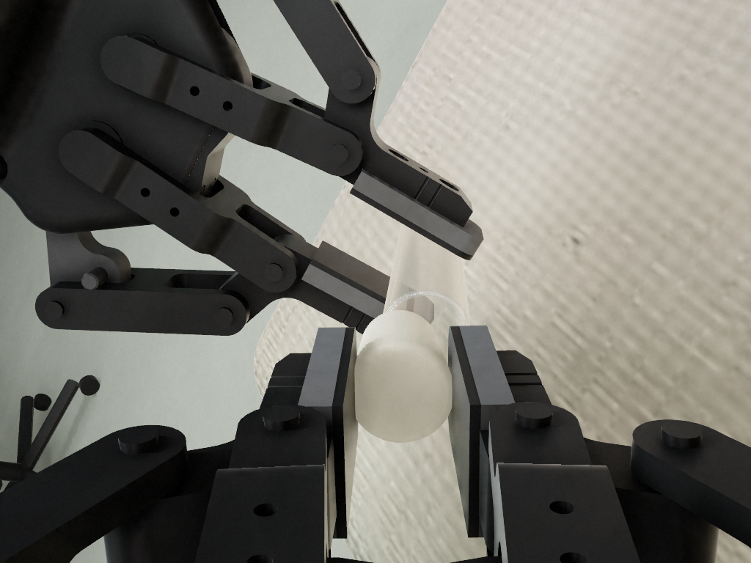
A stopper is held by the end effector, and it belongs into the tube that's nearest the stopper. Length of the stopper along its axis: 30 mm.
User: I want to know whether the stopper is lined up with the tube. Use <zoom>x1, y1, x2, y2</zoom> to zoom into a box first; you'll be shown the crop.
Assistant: <zoom>310, 230, 510, 430</zoom>
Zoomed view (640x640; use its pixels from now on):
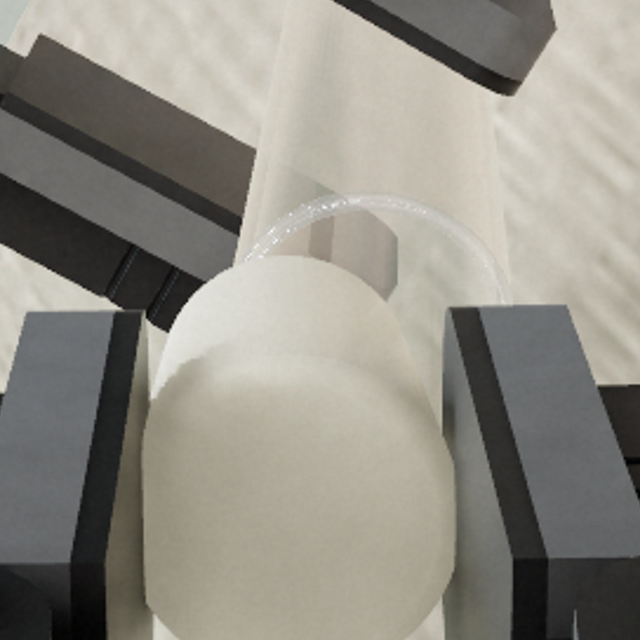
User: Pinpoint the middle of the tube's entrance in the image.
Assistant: (368, 336)
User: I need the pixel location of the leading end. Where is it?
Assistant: (285, 370)
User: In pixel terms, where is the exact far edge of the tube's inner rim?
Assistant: (356, 456)
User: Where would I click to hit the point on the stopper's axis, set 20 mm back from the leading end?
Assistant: (289, 468)
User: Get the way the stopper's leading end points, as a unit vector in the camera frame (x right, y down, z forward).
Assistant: [0.01, -0.22, 0.98]
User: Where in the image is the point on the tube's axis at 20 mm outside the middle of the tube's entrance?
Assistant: (362, 441)
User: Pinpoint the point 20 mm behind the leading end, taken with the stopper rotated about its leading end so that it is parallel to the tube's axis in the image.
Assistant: (270, 483)
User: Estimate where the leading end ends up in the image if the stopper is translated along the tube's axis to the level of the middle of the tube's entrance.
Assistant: (290, 335)
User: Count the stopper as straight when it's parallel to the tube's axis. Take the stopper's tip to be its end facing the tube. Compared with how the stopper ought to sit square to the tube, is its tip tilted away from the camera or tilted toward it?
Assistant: Away from the camera
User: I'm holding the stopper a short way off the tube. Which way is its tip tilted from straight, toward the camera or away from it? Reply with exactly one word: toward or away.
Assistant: away
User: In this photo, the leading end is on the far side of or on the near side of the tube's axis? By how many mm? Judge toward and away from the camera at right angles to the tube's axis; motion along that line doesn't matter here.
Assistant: 0.5 mm to the far side
